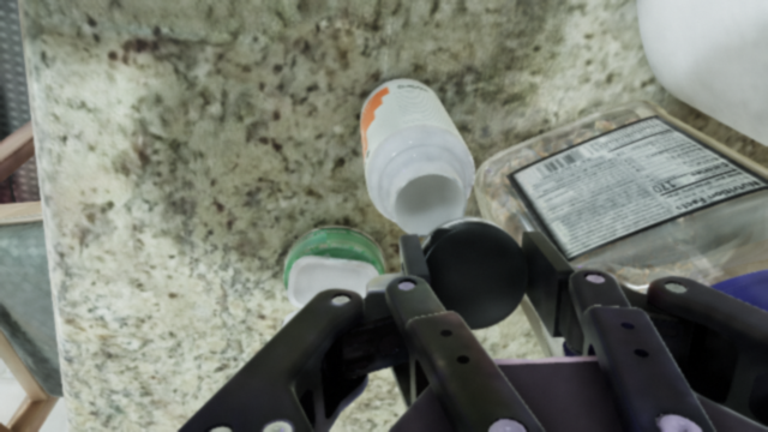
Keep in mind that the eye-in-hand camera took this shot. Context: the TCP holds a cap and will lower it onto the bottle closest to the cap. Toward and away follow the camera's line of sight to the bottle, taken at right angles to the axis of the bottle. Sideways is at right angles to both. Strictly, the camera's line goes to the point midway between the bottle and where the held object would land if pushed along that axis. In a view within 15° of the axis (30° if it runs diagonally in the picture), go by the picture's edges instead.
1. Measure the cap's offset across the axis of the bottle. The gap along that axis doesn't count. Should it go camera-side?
Yes.

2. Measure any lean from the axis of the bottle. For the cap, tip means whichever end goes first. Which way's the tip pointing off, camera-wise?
Away from the camera.

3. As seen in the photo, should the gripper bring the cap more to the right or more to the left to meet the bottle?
It should bring it more to the left.
